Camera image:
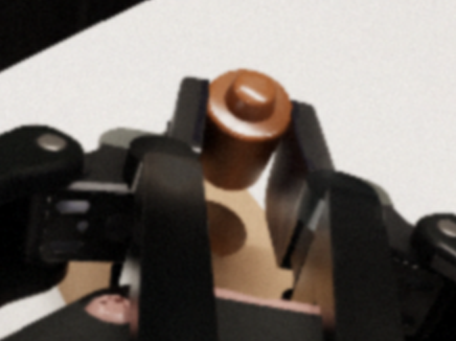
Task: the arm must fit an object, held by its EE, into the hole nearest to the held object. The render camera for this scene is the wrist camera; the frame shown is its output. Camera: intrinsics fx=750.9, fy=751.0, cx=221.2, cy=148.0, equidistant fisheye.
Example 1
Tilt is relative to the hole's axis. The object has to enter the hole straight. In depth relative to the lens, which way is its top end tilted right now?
Toward the lens

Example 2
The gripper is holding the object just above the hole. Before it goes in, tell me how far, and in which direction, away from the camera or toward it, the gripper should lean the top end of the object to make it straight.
17 degrees, away from the camera

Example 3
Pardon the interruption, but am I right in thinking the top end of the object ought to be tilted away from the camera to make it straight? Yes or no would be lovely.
Yes
